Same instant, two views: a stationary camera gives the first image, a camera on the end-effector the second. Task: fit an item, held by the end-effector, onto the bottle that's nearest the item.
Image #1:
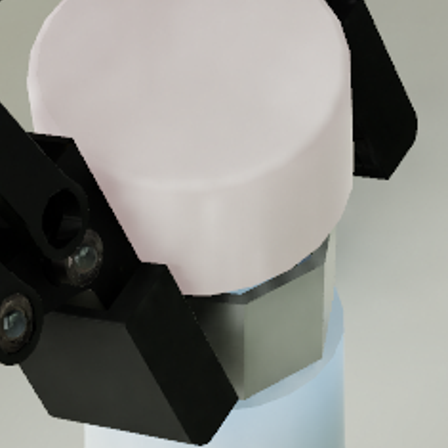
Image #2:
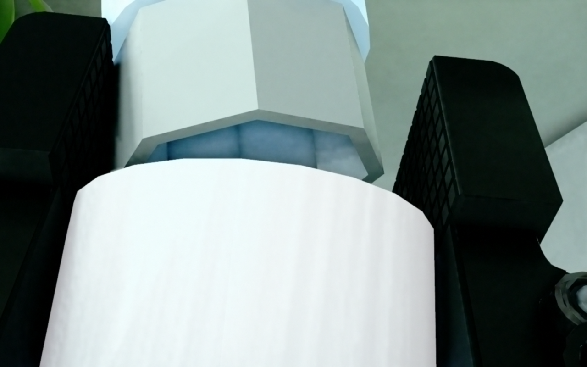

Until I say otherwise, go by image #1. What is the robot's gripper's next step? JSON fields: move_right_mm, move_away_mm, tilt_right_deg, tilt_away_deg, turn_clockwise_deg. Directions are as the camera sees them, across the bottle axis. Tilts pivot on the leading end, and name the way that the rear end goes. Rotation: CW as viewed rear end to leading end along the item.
{"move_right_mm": 1.5, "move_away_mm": -0.6, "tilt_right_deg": 3, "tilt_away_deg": 10, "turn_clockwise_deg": 0}
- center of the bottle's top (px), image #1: (214,218)
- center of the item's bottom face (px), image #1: (198,169)
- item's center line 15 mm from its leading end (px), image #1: (189,67)
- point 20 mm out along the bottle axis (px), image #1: (213,58)
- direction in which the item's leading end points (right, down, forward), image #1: [0.02, 0.67, 0.75]
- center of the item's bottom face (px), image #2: (254,234)
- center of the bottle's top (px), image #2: (251,181)
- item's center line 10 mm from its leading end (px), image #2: (243,353)
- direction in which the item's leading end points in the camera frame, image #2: [0.06, -0.92, 0.39]
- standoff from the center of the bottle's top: 6 mm
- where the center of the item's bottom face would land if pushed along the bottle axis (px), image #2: (248,173)
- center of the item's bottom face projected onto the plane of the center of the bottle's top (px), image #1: (198,214)
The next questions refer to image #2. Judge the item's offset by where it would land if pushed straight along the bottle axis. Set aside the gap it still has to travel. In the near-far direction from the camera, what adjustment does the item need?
Move it farther from the camera.
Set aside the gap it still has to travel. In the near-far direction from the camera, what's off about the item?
It's too near the camera.
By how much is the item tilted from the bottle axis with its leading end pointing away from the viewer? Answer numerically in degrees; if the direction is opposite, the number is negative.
-2
